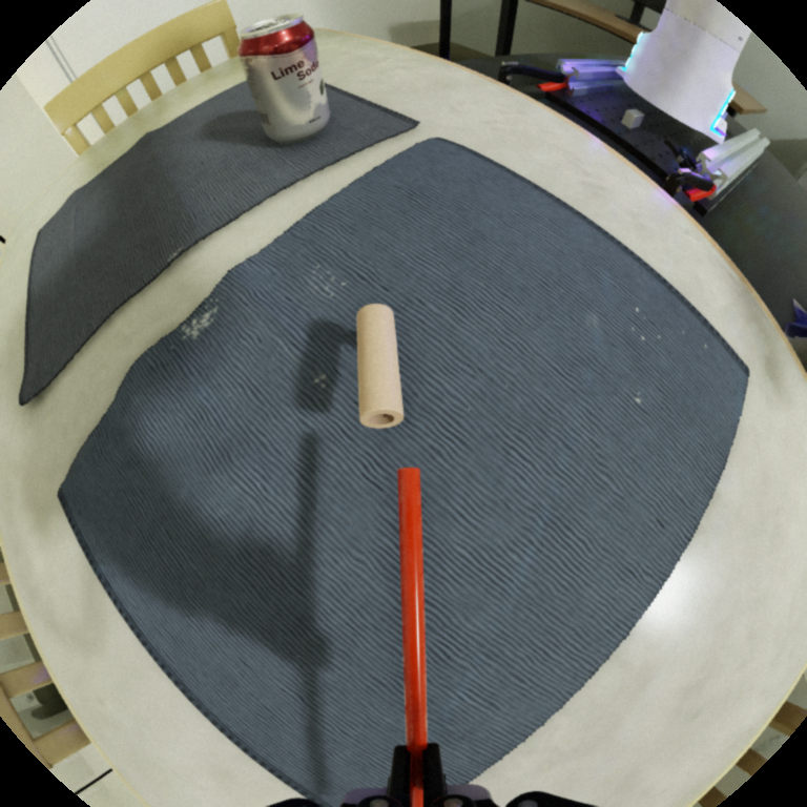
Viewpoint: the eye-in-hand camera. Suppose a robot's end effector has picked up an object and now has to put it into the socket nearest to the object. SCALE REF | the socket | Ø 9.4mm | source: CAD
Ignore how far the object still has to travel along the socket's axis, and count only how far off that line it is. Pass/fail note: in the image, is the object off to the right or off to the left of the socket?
Off to the right
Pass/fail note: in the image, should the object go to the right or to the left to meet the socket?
To the left
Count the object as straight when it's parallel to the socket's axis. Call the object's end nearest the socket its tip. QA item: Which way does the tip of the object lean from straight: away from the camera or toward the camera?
The tip leans 9° toward the camera.
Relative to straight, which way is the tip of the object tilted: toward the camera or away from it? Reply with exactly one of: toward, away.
toward
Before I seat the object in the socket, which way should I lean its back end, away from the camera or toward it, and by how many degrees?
Toward the camera, by 9 degrees.
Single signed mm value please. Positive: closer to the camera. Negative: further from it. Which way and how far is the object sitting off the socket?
7
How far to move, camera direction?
7 mm away from the camera.
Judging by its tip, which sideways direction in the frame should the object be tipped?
Left
